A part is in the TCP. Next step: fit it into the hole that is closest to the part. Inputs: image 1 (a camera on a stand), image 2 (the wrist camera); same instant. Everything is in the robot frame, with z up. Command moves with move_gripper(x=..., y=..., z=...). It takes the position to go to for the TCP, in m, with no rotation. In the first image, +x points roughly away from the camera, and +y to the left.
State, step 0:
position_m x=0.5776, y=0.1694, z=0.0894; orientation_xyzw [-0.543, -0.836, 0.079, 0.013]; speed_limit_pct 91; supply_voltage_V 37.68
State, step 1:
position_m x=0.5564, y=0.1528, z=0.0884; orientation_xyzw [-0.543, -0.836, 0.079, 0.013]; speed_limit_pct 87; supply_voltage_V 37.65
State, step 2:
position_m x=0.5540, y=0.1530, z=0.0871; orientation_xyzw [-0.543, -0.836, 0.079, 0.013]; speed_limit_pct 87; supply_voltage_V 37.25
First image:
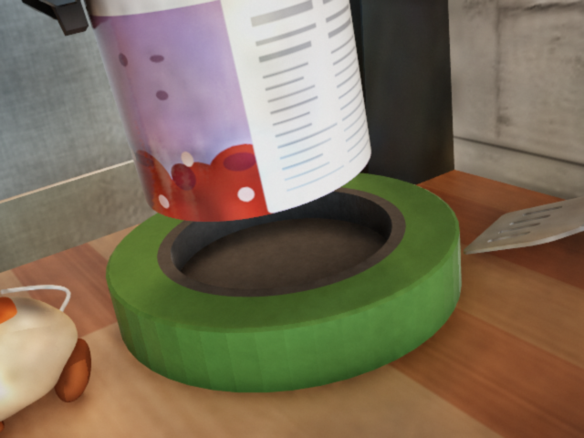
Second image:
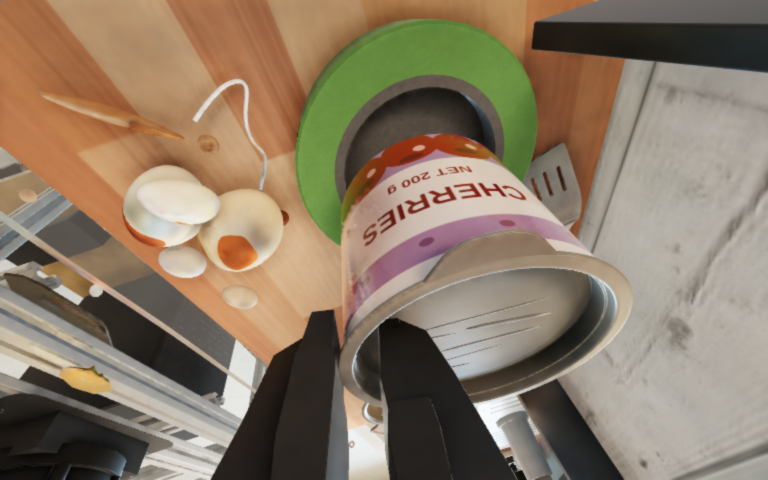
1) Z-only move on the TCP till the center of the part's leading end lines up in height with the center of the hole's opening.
move_gripper(x=0.5540, y=0.1530, z=0.0632)
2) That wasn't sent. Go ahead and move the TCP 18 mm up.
move_gripper(x=0.5540, y=0.1530, z=0.1051)
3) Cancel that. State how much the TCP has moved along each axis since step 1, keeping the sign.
x=-0.0024, y=0.0002, z=-0.0013
